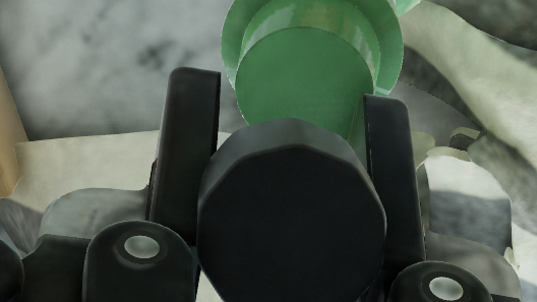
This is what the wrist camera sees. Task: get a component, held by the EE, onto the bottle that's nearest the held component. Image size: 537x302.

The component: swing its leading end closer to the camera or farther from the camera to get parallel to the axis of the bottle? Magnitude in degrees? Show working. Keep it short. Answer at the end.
If it were straight, the component would be seen about 29° from end-on
It's seen about 17° from end-on
Its rear end leans 29 - 17 = 12° closer to the camera, so its leading end points farther from the camera
So: Closer, 12°
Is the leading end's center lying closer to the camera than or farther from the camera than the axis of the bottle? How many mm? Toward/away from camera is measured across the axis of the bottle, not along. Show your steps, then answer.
Leading end at [284, 204], bottle at [304, 91]
Gap along the axis ≈ 30.6 mm
Pushed straight on, it lands at [303, 102]
Its miss has a component of 10.9 px farther from the camera
Scale that way ≈ 6.31 px/mm
Offset = 10.9 / 6.31 = 1.7 mm
So: Farther, 1.7 mm
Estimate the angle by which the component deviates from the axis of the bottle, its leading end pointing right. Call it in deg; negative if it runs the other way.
-5
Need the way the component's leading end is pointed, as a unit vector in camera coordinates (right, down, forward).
[-0.08, -0.19, 0.98]
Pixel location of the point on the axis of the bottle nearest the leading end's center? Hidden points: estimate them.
[285, 192]
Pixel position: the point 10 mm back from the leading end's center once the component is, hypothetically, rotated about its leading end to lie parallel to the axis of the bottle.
[277, 244]
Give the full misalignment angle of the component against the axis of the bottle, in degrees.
14°
